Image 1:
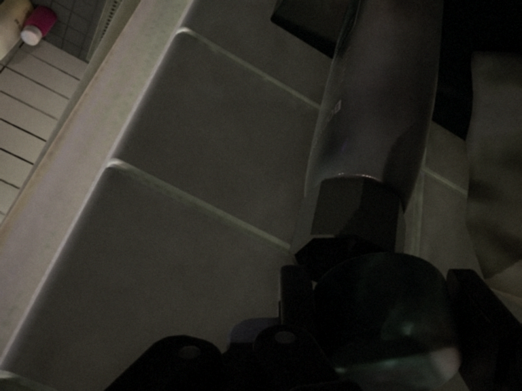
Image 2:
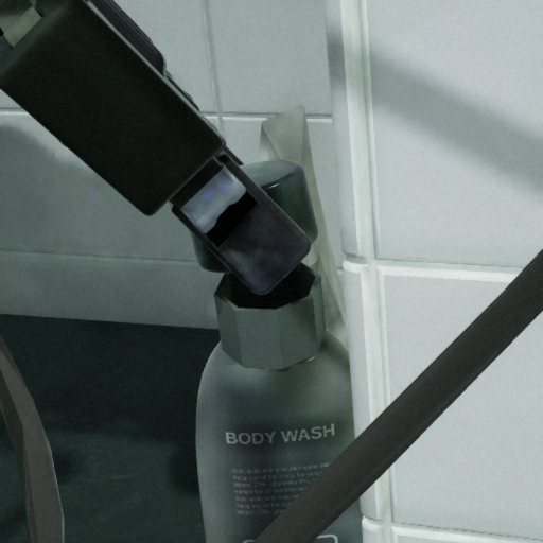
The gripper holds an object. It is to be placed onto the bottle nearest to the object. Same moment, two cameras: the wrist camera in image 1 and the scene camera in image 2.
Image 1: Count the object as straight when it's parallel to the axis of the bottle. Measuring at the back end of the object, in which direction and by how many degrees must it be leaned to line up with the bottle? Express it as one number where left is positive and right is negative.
+13°

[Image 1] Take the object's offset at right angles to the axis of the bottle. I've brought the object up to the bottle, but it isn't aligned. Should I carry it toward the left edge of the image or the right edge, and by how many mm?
The left edge, 10 mm

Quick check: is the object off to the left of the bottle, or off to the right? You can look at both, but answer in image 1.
It's off to the right.

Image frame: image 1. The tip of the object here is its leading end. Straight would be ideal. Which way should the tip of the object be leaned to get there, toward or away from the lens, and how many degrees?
Toward the lens, 4°

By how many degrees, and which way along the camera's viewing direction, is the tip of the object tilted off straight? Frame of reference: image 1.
4° away from the camera
